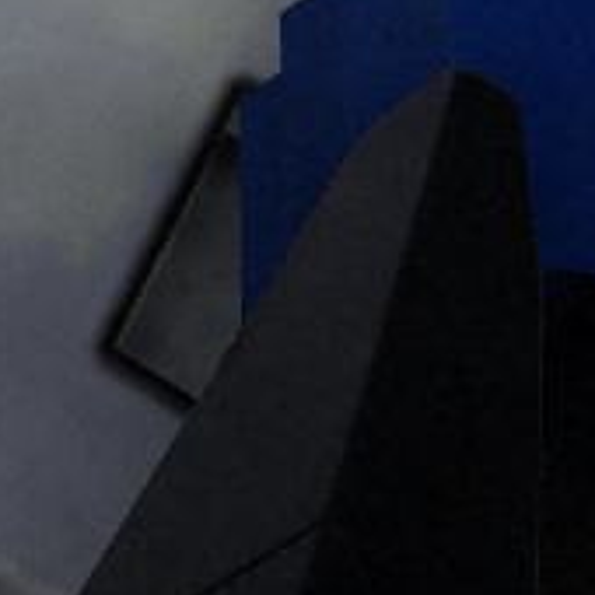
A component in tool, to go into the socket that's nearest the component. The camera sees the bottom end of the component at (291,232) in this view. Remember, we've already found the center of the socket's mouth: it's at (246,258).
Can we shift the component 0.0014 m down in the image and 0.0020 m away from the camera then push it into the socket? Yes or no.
No. Tilt the component's rear end 14° down in the image and 14° toward the camera, pivoting on its leading end. Turn it 21° clockwise, as seen from its rear end. Then make that move, and slide it straight in.

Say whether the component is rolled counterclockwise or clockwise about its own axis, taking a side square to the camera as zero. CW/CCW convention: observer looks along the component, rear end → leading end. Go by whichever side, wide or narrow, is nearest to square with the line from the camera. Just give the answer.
Clockwise

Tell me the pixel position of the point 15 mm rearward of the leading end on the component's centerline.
(428,154)

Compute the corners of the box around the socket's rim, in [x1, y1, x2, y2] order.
[117, 97, 353, 408]

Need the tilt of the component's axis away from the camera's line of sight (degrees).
38

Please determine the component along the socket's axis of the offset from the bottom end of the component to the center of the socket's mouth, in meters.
0.0139

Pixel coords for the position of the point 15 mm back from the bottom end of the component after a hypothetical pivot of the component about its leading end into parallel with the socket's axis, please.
(387,222)

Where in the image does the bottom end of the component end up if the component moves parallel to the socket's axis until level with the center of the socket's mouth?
(217,240)

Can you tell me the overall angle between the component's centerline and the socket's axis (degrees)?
20
